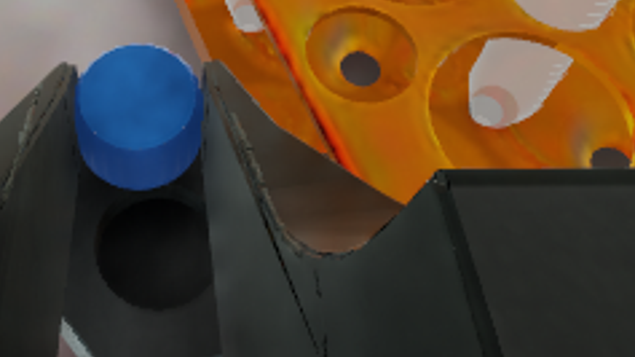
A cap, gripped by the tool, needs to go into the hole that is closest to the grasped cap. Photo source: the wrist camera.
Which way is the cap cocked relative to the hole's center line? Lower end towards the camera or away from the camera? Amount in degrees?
0 deg
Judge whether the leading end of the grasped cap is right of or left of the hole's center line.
Left
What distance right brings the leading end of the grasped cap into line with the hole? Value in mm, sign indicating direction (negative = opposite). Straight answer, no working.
2.0
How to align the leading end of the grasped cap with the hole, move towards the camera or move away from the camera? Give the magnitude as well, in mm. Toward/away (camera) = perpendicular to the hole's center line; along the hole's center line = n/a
Towards, 14.8 mm
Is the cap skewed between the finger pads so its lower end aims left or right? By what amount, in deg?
0 deg
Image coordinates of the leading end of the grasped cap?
(139, 129)
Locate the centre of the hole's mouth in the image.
(158, 243)
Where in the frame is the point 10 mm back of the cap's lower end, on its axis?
(137, 102)
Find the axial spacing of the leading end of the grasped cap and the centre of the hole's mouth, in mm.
14.6 mm
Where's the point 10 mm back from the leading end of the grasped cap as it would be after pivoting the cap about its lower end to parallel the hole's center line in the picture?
(137, 102)
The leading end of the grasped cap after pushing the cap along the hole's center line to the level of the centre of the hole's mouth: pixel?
(142, 164)
